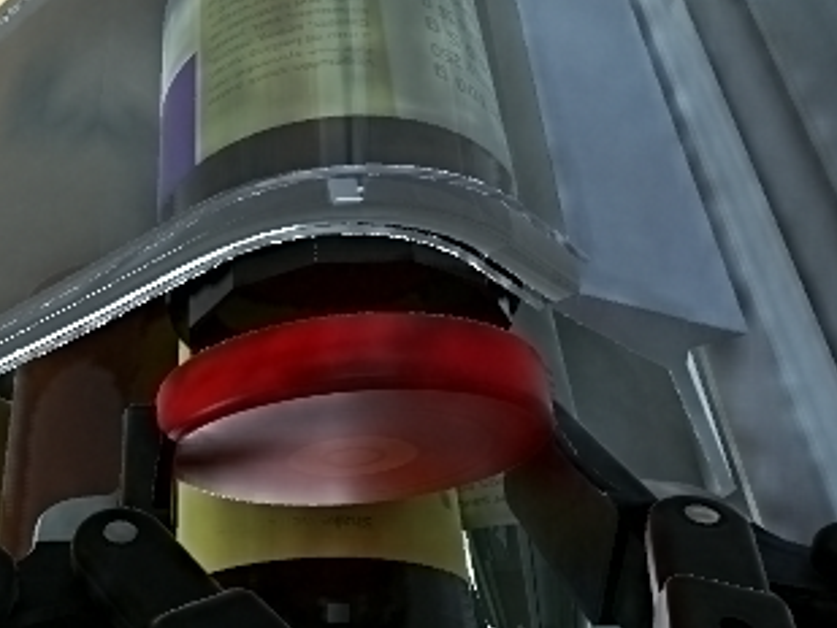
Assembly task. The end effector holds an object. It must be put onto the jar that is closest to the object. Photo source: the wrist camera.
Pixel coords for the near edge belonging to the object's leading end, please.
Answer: (336, 313)
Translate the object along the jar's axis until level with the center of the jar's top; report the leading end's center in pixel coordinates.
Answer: (339, 335)
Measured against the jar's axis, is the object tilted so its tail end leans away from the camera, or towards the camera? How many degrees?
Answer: away, 3°
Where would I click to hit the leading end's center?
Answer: (345, 394)
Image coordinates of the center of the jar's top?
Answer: (344, 347)
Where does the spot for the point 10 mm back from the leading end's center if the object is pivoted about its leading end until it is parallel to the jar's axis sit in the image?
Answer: (351, 450)
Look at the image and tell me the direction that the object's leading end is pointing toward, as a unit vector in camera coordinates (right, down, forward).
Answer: [-0.02, -0.88, 0.48]
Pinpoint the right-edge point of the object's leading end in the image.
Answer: (542, 376)
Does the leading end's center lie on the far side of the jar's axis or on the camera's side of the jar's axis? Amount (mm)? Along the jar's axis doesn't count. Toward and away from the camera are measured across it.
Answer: camera's side, 4.7 mm
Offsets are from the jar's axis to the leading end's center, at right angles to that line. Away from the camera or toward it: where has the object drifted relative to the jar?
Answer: Toward it
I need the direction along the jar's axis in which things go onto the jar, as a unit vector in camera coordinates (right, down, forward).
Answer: [0.00, -0.85, 0.53]
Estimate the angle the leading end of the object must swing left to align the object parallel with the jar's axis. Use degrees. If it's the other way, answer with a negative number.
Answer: -1
